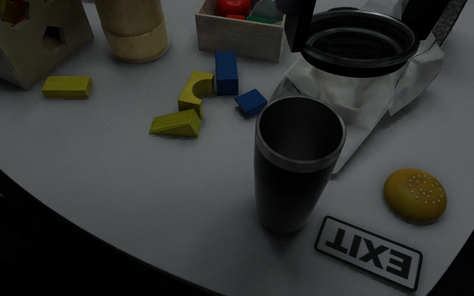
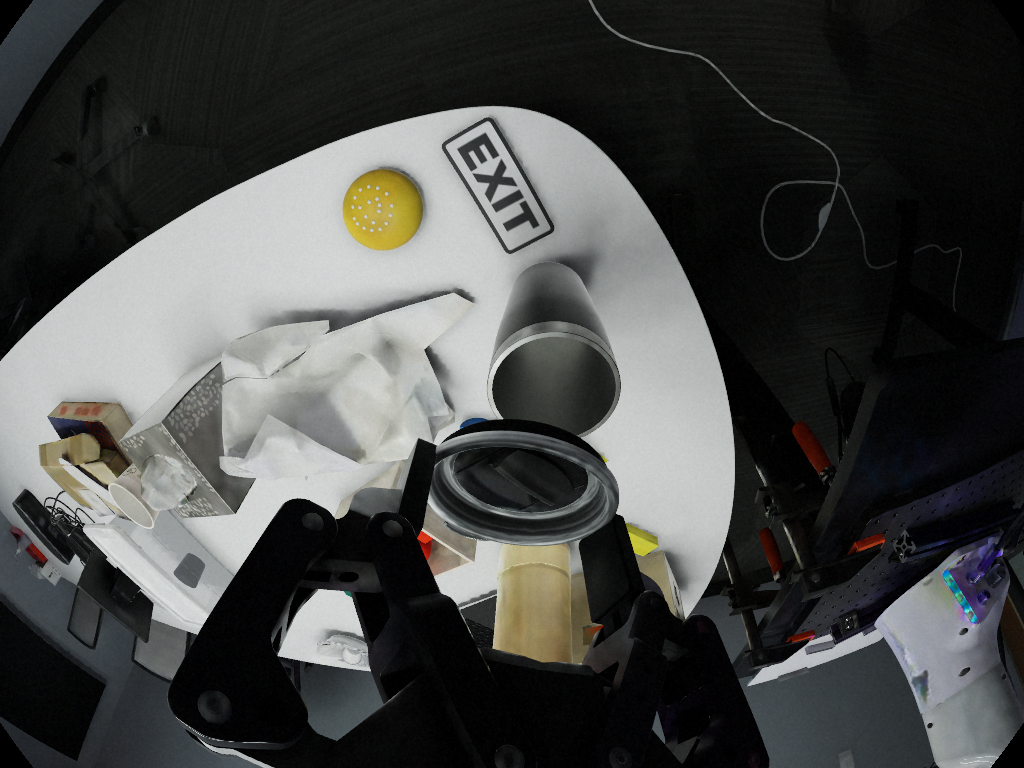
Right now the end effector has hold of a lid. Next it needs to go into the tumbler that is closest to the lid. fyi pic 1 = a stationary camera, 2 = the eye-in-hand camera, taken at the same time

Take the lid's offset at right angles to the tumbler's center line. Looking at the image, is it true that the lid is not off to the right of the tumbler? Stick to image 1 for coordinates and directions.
No
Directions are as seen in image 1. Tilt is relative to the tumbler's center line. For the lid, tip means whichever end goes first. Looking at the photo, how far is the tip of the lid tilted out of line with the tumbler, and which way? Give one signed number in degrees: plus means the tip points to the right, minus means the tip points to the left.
6°
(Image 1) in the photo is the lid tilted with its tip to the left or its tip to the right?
right
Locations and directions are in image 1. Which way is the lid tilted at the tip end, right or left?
Right
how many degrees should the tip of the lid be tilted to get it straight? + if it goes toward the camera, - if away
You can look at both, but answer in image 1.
-10°
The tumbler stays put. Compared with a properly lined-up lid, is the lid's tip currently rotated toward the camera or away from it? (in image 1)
The tip is rotated 10° toward the camera.
